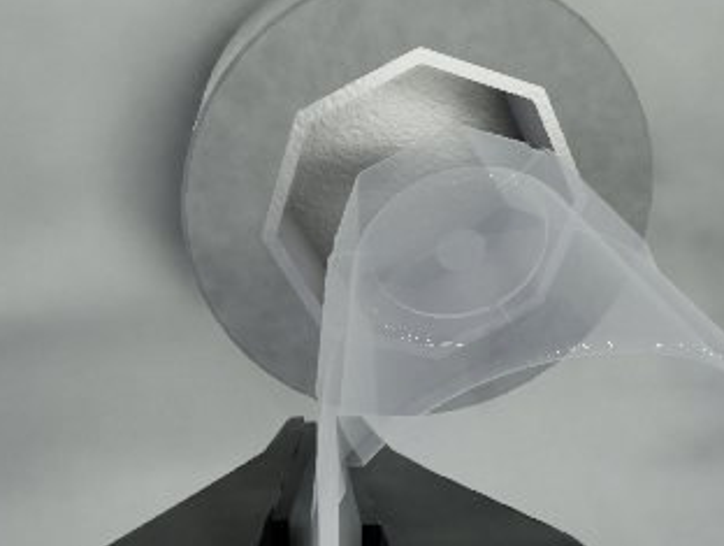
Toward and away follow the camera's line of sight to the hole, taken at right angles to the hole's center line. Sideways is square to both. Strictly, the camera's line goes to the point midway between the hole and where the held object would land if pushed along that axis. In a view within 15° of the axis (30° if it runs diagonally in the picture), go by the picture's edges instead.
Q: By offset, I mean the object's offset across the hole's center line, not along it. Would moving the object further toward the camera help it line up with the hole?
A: Yes

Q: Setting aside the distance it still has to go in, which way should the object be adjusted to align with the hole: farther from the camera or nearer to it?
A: Nearer

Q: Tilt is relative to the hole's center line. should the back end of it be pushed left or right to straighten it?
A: right

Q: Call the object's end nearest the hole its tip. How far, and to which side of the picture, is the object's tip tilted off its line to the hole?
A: 5.5° to the right

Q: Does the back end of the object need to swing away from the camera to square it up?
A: No

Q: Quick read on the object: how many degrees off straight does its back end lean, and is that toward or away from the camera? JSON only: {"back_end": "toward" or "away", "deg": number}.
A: {"back_end": "away", "deg": 9.6}

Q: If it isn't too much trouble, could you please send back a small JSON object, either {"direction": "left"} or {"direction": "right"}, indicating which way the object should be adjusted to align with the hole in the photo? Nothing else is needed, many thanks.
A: {"direction": "left"}

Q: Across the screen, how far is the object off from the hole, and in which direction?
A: 3.3 mm to the right

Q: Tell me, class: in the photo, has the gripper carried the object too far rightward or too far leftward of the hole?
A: It has carried it too far rightward.
